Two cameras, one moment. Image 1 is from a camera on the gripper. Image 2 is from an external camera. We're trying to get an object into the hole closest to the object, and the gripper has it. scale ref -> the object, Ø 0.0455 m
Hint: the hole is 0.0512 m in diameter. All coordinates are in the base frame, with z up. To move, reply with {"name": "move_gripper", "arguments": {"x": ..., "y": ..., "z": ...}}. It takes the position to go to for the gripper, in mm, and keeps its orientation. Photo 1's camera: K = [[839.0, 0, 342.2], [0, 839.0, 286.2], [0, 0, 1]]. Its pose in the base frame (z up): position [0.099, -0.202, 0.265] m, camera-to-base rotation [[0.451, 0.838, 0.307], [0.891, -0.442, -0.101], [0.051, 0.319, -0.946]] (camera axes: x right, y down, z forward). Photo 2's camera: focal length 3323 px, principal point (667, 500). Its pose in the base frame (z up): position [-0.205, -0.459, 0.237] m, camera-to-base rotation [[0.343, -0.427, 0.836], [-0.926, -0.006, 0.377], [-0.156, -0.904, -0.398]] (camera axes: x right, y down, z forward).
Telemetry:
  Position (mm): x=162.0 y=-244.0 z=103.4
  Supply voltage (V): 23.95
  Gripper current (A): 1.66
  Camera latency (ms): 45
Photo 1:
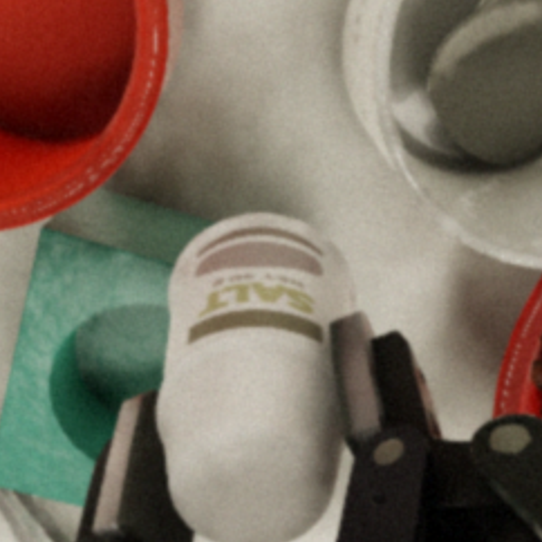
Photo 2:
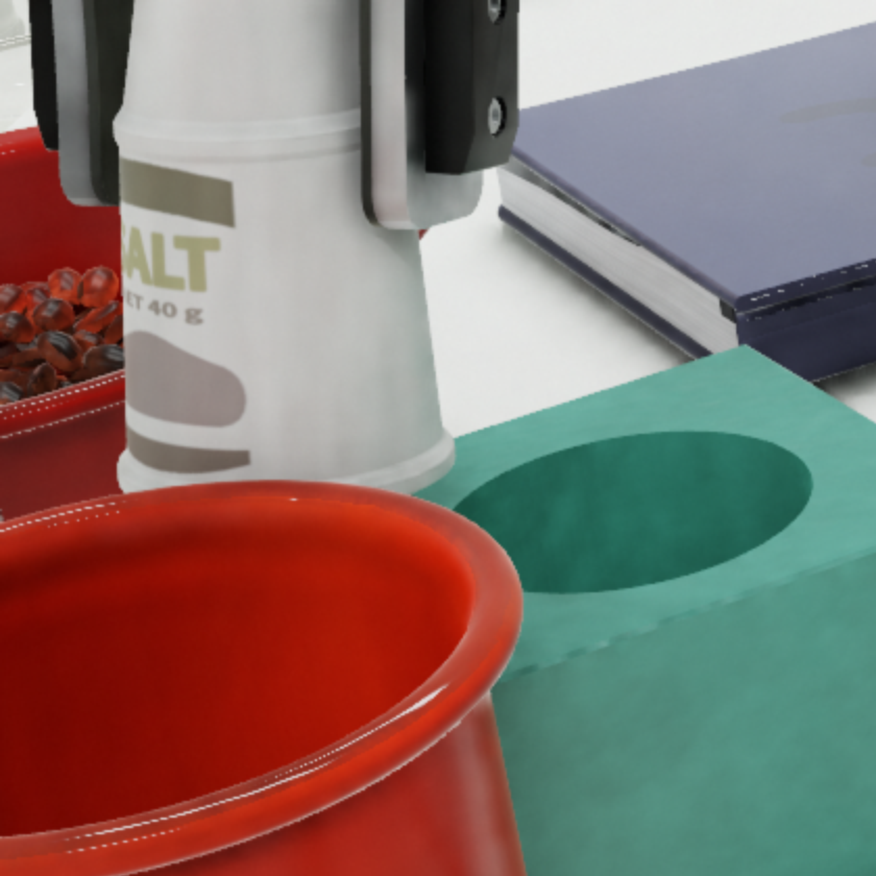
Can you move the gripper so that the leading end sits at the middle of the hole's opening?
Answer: {"name": "move_gripper", "arguments": {"x": 174.5, "y": -286.9, "z": 92.0}}
